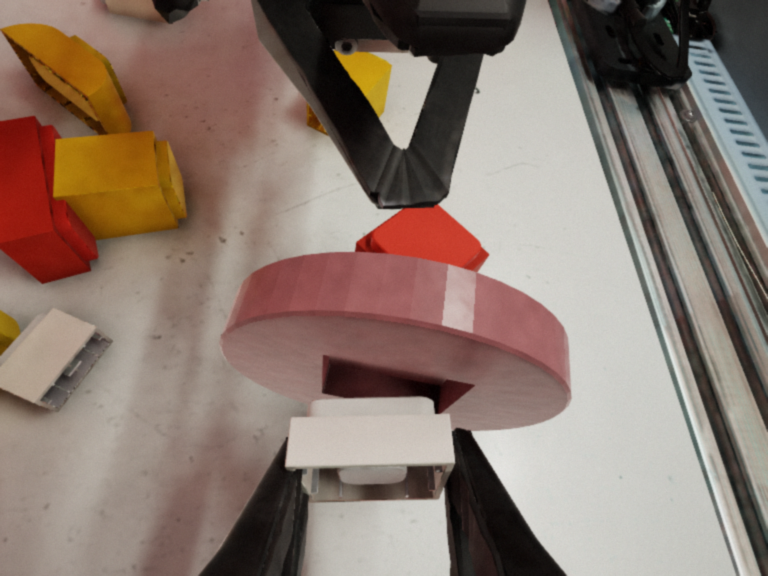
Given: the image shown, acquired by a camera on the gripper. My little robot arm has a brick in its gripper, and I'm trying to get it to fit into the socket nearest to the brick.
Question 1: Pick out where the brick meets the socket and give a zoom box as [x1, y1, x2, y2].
[240, 206, 610, 576]
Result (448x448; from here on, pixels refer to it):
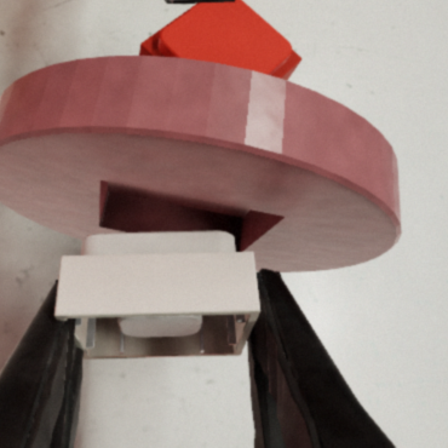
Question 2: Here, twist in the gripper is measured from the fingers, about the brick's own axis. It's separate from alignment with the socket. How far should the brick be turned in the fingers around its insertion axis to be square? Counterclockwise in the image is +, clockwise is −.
-2°
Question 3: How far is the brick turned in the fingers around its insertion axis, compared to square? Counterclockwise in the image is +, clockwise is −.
2°
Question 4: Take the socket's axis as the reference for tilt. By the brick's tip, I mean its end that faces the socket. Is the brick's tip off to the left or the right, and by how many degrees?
The left, 10°
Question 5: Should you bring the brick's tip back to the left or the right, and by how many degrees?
The right, 10°
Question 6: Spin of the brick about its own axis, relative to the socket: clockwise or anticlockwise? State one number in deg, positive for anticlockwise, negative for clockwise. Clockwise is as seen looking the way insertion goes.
9
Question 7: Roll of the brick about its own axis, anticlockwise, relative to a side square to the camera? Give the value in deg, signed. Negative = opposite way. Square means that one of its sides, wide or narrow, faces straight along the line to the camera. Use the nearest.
1
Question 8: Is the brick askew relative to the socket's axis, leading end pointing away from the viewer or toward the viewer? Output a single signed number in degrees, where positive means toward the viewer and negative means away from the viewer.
-9
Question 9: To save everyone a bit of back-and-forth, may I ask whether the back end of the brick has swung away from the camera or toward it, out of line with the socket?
Toward
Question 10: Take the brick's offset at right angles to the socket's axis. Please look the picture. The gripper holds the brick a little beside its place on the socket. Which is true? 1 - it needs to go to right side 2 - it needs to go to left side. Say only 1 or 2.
1
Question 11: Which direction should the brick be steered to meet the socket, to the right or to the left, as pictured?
It should be steered to the right.
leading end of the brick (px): (160, 259)
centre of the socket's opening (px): (180, 222)
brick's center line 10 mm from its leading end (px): (160, 313)
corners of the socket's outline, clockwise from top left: (100, 180), (285, 216), (239, 254), (99, 226)
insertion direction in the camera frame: [0.16, -0.86, 0.48]
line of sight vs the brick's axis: 70°
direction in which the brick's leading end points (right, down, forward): [-0.02, -0.79, 0.61]
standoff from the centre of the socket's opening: 8 mm
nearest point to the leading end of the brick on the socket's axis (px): (174, 261)
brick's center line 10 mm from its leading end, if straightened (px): (150, 314)
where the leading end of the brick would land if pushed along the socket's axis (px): (166, 220)
